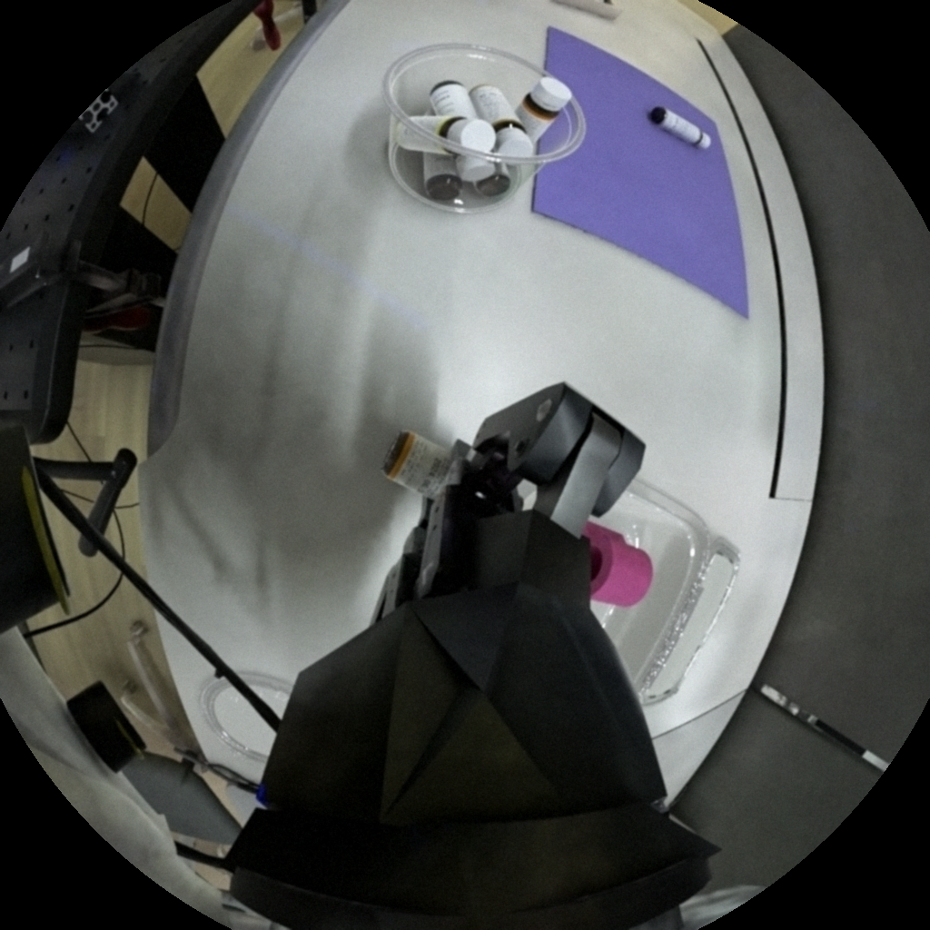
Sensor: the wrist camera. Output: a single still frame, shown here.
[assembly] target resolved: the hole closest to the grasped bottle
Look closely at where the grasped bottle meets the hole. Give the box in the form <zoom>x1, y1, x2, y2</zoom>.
<zoom>350, 340, 740, 730</zoom>
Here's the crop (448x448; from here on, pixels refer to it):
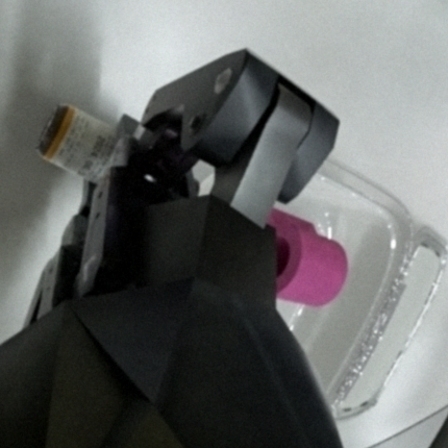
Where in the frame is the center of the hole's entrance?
[273, 258]
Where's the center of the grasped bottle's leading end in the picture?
[187, 197]
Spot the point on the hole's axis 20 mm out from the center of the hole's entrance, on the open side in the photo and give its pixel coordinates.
[246, 249]
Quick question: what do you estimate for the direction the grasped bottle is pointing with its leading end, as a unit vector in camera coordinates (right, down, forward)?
[0.85, 0.44, 0.27]
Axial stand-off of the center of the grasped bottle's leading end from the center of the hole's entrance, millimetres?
69 mm
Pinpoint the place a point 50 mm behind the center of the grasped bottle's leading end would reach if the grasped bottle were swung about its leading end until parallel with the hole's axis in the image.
[85, 157]
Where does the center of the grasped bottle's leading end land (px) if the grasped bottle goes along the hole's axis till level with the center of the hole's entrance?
[295, 237]
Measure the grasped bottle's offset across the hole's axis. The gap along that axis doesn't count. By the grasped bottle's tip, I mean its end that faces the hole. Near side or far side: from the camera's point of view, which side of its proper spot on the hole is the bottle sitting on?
Near side
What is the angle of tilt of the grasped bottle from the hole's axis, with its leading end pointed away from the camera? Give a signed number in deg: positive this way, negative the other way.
1
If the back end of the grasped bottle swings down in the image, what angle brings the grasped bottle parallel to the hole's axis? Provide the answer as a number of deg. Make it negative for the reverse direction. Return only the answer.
5
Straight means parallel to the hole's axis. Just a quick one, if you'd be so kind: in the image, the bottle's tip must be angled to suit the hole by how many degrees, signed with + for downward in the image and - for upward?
-5°
